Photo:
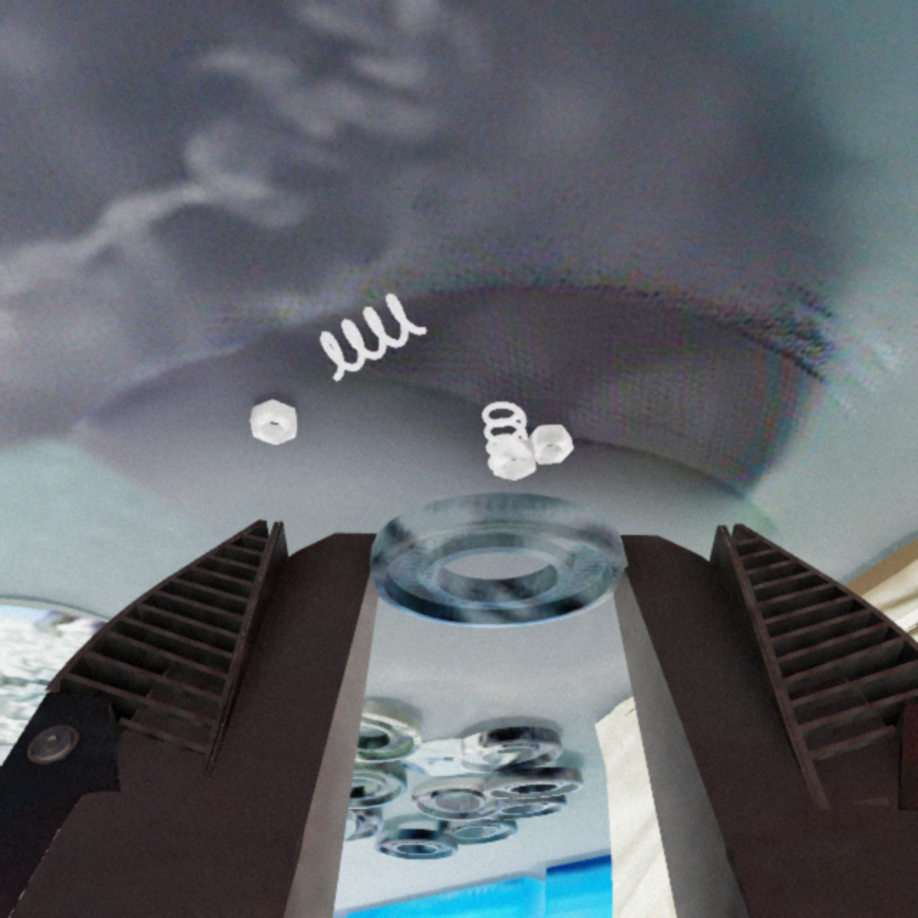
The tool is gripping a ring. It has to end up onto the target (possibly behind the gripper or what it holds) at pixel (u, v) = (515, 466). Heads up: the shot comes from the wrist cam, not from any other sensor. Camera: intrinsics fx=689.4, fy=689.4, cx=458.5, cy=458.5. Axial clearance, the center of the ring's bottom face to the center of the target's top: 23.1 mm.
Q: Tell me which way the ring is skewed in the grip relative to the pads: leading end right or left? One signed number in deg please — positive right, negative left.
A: -1

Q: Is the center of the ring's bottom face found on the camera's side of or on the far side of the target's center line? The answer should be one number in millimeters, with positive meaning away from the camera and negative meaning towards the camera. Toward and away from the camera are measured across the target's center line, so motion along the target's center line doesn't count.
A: -1.9

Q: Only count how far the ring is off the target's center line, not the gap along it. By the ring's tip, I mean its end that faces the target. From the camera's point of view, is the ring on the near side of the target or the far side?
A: The near side.

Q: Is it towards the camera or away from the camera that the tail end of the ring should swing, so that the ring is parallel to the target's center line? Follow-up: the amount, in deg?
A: 8 degrees towards

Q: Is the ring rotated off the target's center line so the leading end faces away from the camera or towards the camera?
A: towards
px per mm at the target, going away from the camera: 3.1
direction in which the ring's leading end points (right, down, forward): [0.00, -0.84, 0.55]
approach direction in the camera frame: [-0.05, -0.74, 0.67]
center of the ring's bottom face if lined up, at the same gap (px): x=528, y=556
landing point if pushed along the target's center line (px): x=486, y=464
